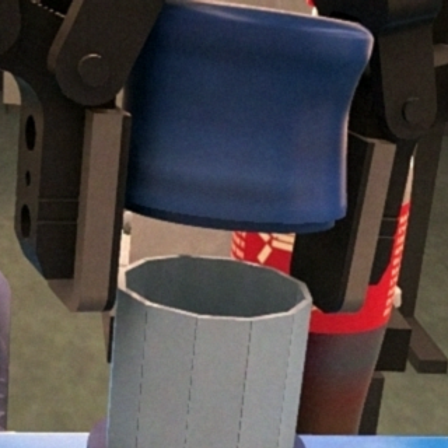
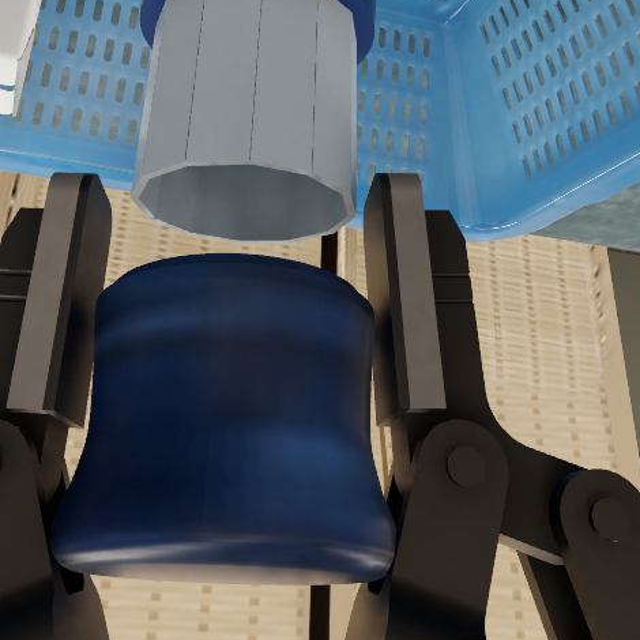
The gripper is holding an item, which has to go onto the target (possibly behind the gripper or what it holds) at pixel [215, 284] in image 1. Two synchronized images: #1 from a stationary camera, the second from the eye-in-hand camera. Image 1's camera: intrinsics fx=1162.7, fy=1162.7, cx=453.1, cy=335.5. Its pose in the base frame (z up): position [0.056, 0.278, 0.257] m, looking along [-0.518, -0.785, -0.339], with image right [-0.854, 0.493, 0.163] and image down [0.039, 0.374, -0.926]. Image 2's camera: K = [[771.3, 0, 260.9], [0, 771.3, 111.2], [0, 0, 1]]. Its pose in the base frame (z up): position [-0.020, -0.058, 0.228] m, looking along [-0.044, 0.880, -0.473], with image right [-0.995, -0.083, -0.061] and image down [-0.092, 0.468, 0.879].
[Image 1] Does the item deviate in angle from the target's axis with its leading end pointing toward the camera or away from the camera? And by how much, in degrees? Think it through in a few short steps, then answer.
Leading end at [228, 211]
30 mm back along its center line: [241, 54]
If it were straight, that would be at [244, 56]
The difference has a component of 2.5 px away from the camera
At about 0.76 px/mm, that's 2.5 / 0.76 = 3.3 mm
Its rear end leans asin(3.3 / 30) = 6° that way, so its leading end points toward the camera
Final answer: Toward, 6 deg

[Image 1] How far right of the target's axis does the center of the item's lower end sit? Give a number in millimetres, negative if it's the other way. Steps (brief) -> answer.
Leading end at [228, 211], target at [215, 284]
Gap along the axis ≈ 16.0 mm
Pushed straight on, it lands at [220, 289]
Its miss has a component of 5.3 px right
Scale that way ≈ 5.1 px/mm
Offset = 5.3 / 5.1 = 1.0 mm
Final answer: +1.0

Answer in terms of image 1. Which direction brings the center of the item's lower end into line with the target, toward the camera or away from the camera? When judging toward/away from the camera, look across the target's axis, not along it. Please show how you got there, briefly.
Image 1: leading end at [228, 211], target at [215, 284]
Image 2: leading end at [236, 304], target at [243, 207]
Let g be the gap along the axis, d the offset away from image 1's camera, and s the offset to the right in image 1
s ≈ 1.0 mm
In image 1 it looks 14.3 mm out along the axis: 0.95 g + 0.32 d = 14.3
In image 2 it looks 15.9 mm out along the axis: 0.93 g - 0.33 d + 0.14 s = 15.9
Solving: g = 16.0 mm, d = -2.7 mm
Final answer: Away

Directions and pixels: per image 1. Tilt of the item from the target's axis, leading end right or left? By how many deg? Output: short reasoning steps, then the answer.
Leading end at [228, 211]
30 mm back along its center line: [241, 54]
If it were straight, that would be at [244, 56]
The difference has a component of 2.4 px left
At about 5.46 px/mm, that's 2.4 / 5.46 = 0.4 mm
Its rear end leans asin(0.4 / 30) = 1° that way, so its leading end points right
Final answer: Right, 1 deg
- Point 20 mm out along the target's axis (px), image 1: [225, 188]
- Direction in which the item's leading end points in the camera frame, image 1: [-0.13, 0.96, 0.24]
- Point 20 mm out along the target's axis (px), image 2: [234, 324]
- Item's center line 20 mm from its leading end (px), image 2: [230, 432]
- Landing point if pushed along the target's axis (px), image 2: [243, 212]
